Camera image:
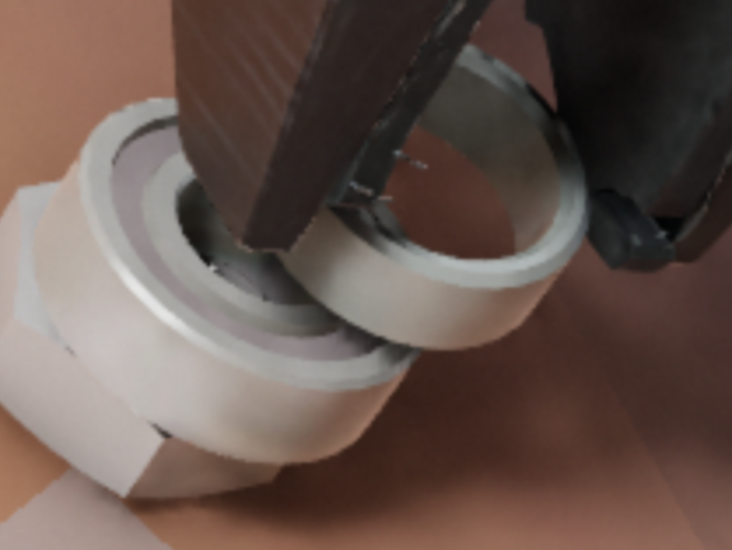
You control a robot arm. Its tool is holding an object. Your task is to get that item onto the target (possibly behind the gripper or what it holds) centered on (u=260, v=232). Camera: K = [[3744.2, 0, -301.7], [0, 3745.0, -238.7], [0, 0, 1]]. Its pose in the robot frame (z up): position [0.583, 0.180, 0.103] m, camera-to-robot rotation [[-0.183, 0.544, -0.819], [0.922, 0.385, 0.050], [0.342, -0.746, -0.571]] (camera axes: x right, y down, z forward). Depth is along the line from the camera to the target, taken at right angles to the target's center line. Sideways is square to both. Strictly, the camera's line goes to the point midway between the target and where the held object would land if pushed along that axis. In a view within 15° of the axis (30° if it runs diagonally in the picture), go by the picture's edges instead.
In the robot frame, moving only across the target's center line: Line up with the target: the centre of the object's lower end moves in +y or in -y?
-y

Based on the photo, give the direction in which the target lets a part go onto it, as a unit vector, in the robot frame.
[0.00, 0.00, -1.00]

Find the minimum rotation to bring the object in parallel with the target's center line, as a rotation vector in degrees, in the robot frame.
[-3, -9, 0]

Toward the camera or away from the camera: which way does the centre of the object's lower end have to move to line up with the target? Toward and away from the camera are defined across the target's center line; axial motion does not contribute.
toward

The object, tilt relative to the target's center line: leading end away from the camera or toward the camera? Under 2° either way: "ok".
away

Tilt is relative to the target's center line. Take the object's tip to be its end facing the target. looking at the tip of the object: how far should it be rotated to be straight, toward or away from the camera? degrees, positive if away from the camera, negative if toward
-10°
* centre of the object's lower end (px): [394, 221]
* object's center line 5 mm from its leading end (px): [430, 168]
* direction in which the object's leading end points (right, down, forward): [-0.26, 0.66, 0.70]
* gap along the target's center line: 0.3 cm
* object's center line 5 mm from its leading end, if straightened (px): [435, 160]
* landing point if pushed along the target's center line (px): [372, 254]
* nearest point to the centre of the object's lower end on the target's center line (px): [281, 198]
